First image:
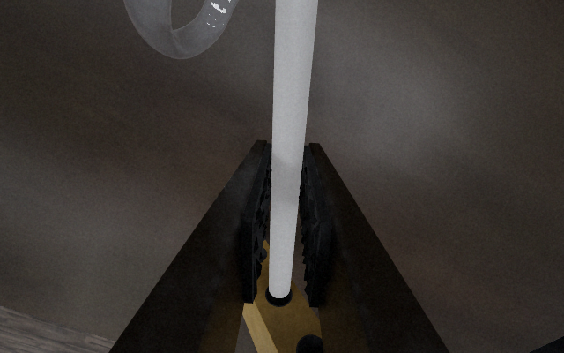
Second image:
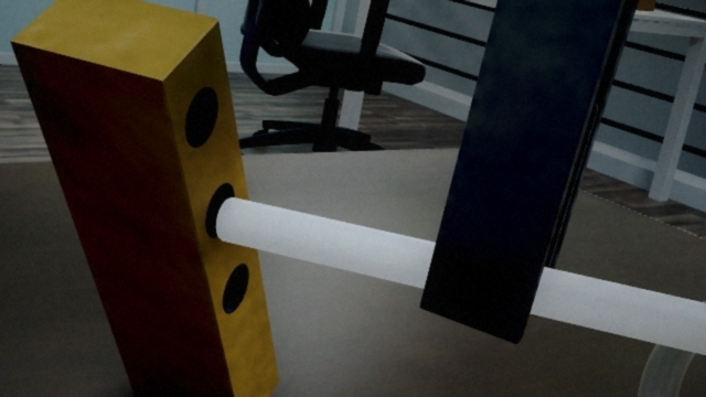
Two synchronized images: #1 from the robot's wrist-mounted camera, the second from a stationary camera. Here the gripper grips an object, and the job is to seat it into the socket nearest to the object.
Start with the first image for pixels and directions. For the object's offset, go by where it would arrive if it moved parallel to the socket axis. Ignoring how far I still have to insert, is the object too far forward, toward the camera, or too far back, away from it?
It's too far back.
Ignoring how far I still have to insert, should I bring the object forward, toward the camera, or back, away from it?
I should bring it forward.
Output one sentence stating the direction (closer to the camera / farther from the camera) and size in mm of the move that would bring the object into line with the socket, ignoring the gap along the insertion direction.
Move it 2 mm closer to the camera.
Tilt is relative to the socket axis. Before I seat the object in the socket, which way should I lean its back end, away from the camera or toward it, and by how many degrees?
Away from the camera, by 3.8 degrees.
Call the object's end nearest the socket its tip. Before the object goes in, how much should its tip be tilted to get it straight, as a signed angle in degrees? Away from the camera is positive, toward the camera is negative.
-3.8°
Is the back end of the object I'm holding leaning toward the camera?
Yes.
